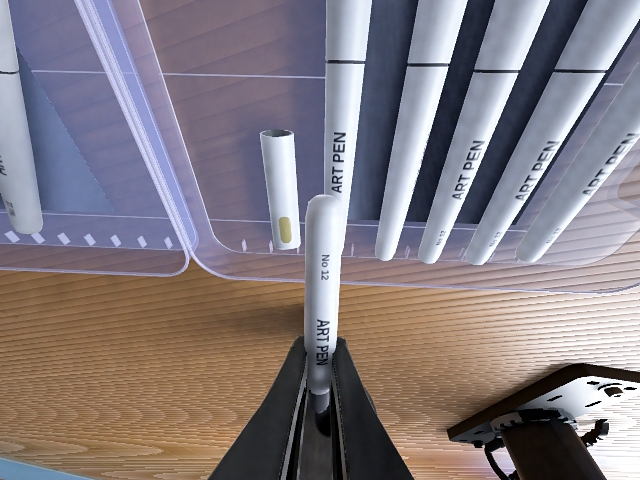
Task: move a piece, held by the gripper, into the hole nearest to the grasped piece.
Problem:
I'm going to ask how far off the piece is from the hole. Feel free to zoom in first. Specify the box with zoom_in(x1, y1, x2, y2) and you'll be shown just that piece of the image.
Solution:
zoom_in(270, 340, 370, 440)
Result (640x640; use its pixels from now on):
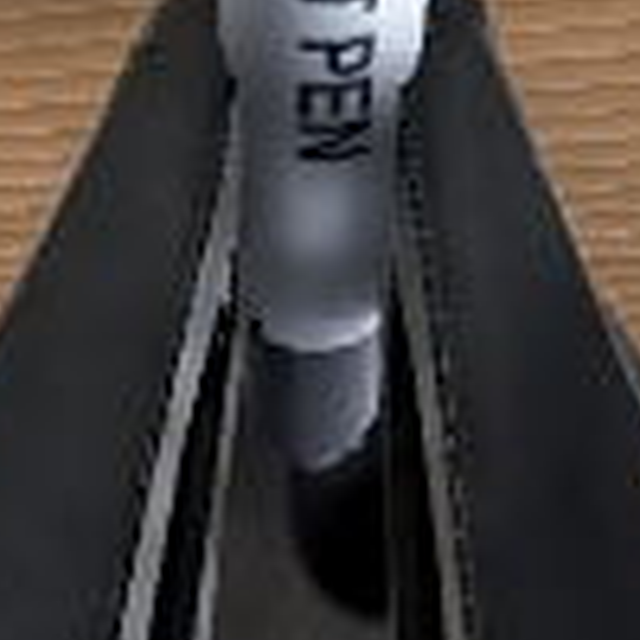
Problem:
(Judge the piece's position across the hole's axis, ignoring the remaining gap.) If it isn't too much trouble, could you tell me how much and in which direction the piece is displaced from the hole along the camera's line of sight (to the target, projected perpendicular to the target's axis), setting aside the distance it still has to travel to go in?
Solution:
2.2 mm away from the camera
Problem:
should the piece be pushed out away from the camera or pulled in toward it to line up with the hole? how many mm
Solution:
pulled in toward the camera, 2.2 mm
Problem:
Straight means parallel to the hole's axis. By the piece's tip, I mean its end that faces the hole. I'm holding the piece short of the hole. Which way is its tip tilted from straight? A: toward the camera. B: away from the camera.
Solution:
A
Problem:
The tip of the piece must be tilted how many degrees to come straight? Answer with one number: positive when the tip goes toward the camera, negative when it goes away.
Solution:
-9°
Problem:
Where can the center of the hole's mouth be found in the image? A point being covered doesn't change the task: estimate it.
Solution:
(380, 504)
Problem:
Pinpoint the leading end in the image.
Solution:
(309, 456)
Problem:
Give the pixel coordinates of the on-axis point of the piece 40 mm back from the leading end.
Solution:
(324, 97)
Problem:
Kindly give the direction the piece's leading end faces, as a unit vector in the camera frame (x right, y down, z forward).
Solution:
[-0.03, 0.88, 0.47]
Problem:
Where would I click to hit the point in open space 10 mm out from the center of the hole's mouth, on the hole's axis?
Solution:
(386, 454)
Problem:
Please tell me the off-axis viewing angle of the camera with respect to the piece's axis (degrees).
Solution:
25 degrees
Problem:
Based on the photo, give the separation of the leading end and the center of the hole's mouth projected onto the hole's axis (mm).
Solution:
0.6 mm
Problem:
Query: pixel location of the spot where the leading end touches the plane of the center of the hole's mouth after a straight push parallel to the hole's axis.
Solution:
(309, 459)
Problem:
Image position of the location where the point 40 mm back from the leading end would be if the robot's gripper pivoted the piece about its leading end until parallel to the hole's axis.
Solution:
(315, 204)
